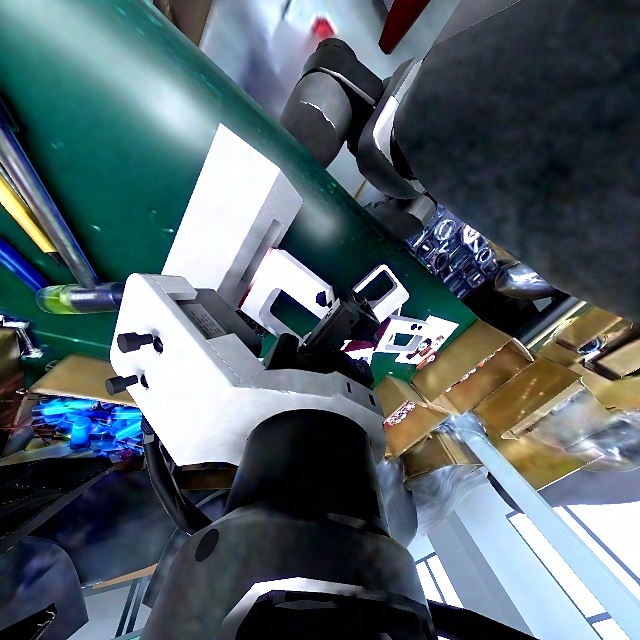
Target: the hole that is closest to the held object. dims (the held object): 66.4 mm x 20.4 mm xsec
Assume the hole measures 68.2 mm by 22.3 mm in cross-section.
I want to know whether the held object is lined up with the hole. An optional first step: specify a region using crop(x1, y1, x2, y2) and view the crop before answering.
crop(200, 180, 390, 370)
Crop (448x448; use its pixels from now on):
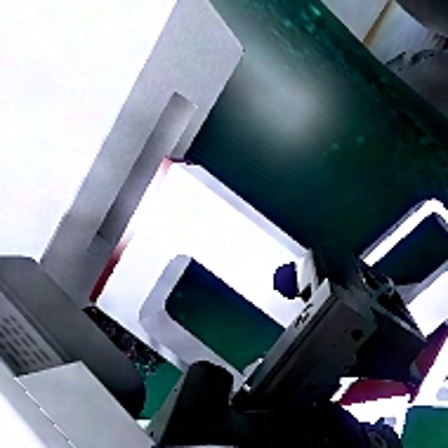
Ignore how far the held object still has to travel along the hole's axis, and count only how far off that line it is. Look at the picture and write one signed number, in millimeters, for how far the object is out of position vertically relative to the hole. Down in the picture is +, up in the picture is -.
+16.8 mm
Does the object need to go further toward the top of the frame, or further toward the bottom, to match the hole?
Further toward the top
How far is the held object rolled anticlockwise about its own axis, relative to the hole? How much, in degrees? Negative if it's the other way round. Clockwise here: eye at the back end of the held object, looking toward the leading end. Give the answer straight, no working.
5
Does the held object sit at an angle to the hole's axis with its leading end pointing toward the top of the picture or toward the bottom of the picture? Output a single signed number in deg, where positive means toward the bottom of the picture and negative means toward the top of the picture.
-1
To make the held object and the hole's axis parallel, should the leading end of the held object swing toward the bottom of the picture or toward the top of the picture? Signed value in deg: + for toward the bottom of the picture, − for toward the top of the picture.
1
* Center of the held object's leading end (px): (137, 230)
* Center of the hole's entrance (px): (141, 179)
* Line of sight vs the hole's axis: 65°
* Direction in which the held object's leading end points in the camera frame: [-0.78, -0.62, 0.01]
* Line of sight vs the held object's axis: 68°
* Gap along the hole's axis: 10.2 mm
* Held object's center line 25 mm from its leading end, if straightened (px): (188, 269)
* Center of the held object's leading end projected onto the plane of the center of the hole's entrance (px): (117, 214)
